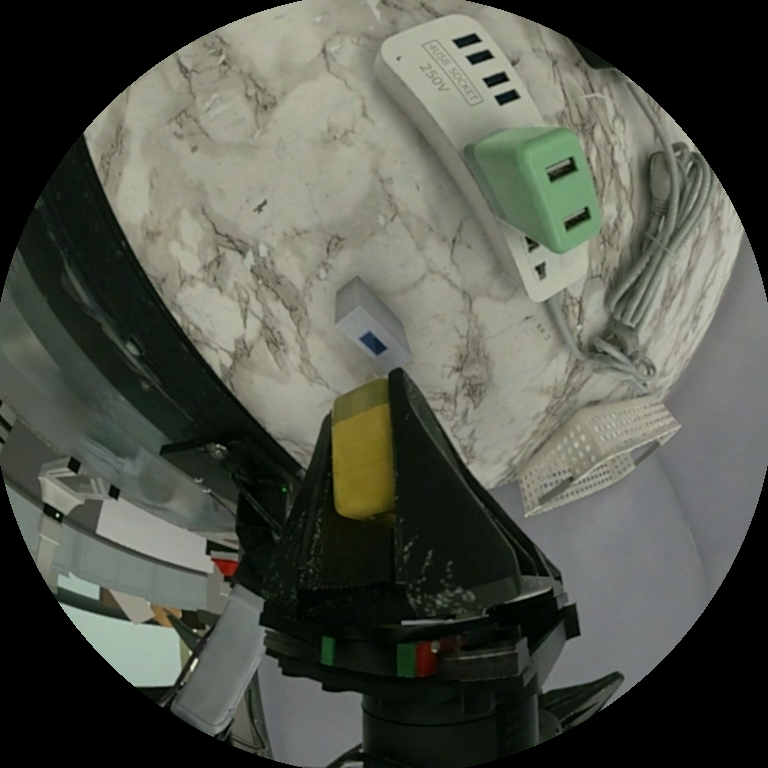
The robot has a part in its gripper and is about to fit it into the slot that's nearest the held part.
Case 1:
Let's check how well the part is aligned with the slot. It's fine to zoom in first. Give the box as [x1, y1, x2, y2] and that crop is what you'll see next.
[220, 300, 460, 540]
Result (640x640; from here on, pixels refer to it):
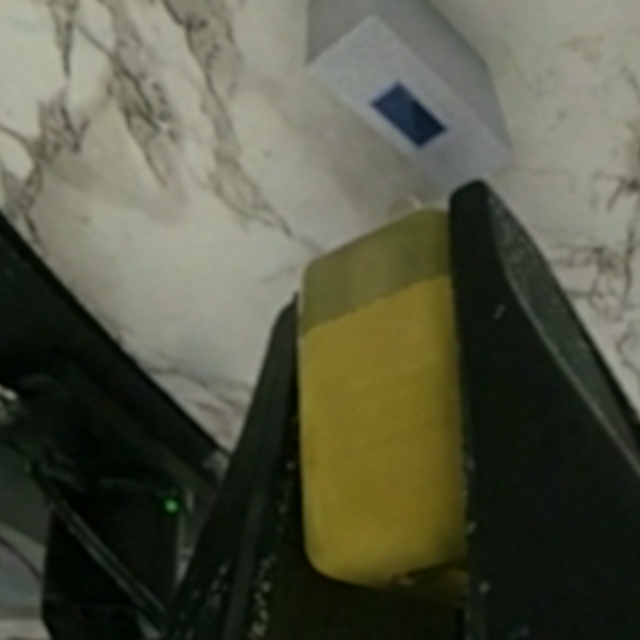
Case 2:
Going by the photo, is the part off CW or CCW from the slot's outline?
It's off 8° CW.
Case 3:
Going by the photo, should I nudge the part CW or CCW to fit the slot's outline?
Nudge it 8° CCW.
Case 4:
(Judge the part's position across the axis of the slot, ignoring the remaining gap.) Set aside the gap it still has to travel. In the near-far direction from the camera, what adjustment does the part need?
Move it nearer the camera.
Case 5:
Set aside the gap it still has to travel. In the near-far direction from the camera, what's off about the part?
It's too far from the camera.
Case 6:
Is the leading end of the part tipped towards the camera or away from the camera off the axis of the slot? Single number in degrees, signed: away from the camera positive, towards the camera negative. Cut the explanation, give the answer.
-1
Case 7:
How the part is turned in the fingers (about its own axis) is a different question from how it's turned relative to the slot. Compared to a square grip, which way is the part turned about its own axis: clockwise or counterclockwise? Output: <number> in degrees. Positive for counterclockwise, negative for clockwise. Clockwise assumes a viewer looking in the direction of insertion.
-9
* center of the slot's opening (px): (409, 116)
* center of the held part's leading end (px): (421, 220)
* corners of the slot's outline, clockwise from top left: (369, 104), (399, 83), (447, 128), (418, 148)
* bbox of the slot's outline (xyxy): [369, 83, 447, 148]
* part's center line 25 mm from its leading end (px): (438, 341)
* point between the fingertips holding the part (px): (430, 304)
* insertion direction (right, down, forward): [-0.12, -0.72, 0.68]
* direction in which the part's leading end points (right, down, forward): [-0.12, -0.74, 0.66]
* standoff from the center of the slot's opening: 27 mm
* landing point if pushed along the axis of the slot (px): (407, 124)
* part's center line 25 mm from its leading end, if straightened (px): (438, 339)
